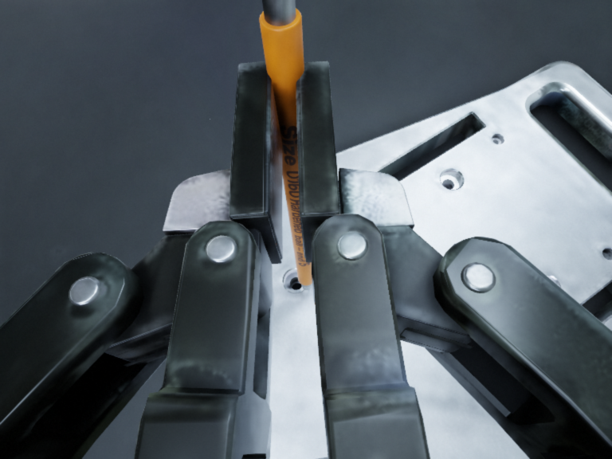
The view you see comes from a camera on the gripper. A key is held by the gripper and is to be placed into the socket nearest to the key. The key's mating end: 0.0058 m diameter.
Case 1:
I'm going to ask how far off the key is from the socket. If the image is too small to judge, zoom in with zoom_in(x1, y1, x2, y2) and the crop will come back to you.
zoom_in(270, 230, 370, 330)
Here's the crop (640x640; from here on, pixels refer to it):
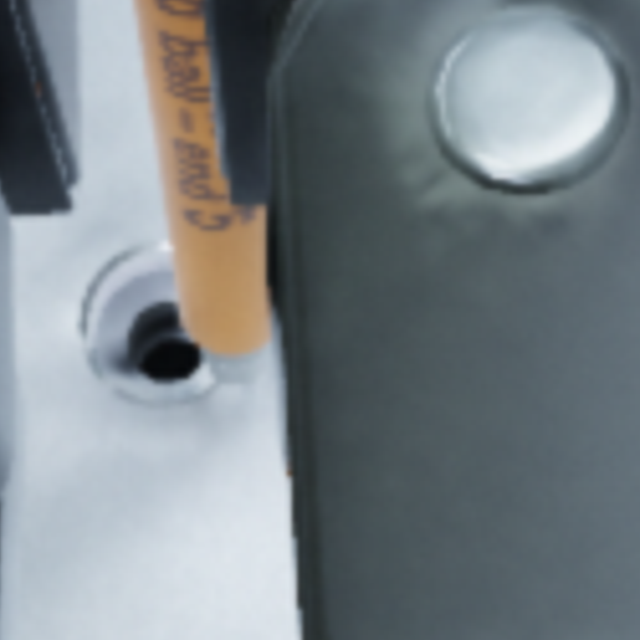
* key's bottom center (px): [238, 360]
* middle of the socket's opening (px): [163, 323]
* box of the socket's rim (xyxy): [86, 248, 239, 400]
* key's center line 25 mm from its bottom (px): [224, 232]
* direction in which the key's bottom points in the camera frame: [0.04, 0.47, 0.88]
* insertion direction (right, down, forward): [0.03, 0.34, 0.94]
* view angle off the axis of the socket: 13°
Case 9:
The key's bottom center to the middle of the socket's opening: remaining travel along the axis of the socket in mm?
Unclear when looking along the axis: about 0 to 15 mm. A side view would settle it.
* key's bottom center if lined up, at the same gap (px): [161, 314]
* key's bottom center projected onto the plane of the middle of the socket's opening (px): [239, 369]
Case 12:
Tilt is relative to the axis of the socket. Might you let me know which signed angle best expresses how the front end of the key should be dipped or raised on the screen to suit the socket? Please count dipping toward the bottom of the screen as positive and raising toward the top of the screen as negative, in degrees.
-8°
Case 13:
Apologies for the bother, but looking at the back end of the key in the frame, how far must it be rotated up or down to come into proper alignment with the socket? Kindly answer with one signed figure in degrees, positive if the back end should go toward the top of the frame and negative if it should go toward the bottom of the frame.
-8°
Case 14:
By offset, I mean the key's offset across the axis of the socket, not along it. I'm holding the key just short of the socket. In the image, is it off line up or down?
down
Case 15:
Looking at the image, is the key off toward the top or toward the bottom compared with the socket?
It's off toward the bottom of the image.
